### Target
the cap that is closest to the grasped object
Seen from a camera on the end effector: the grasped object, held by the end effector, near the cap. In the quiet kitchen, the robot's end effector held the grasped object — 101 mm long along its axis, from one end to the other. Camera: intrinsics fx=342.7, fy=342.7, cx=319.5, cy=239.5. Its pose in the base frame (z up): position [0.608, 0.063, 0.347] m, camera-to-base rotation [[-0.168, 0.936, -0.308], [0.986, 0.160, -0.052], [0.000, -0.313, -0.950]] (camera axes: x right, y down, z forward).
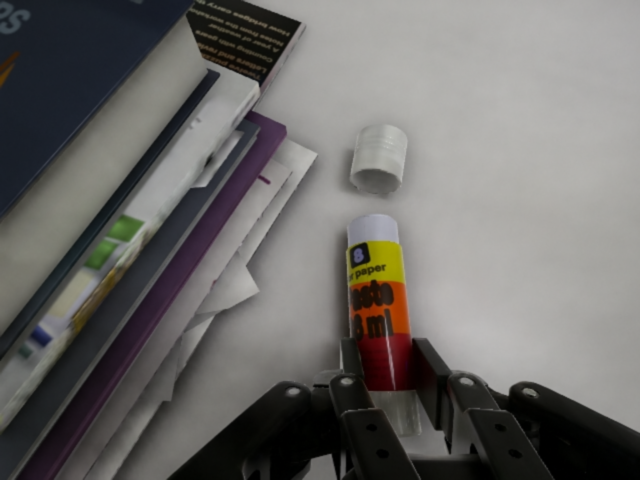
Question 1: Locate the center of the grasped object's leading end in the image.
(371, 222)
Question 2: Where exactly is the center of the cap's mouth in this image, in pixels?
(375, 182)
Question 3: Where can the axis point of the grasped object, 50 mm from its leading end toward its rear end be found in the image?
(378, 314)
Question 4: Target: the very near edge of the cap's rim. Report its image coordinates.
(376, 169)
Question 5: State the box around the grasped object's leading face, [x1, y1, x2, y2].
[349, 213, 394, 231]
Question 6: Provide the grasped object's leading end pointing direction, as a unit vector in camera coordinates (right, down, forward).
[-0.02, -0.93, 0.36]
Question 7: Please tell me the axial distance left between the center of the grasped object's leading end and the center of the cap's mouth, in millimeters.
24 mm
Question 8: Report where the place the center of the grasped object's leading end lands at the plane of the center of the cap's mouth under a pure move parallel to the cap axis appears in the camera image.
(377, 184)
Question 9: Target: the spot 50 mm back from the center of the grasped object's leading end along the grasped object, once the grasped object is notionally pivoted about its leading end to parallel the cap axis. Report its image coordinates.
(356, 313)
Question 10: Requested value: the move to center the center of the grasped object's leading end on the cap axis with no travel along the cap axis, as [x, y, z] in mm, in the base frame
[-0.1, -2.0, 2.3]
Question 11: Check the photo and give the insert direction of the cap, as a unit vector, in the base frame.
[-1.00, 0.03, 0.00]
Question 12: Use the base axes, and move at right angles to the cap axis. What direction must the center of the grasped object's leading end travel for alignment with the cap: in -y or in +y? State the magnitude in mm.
-y, 2 mm
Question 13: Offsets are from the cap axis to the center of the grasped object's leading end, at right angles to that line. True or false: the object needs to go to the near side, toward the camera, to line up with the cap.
True
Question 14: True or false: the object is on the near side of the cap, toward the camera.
False
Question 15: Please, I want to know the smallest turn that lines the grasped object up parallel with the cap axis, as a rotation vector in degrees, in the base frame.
[0, 3, -12]
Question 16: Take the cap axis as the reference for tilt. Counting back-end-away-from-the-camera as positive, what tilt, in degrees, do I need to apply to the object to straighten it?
2 degrees
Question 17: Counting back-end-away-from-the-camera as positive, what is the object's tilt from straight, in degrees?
-2 degrees
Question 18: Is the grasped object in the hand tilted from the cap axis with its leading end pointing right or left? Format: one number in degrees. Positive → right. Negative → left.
-12
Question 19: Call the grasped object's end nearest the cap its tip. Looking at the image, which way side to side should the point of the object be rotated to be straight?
Right
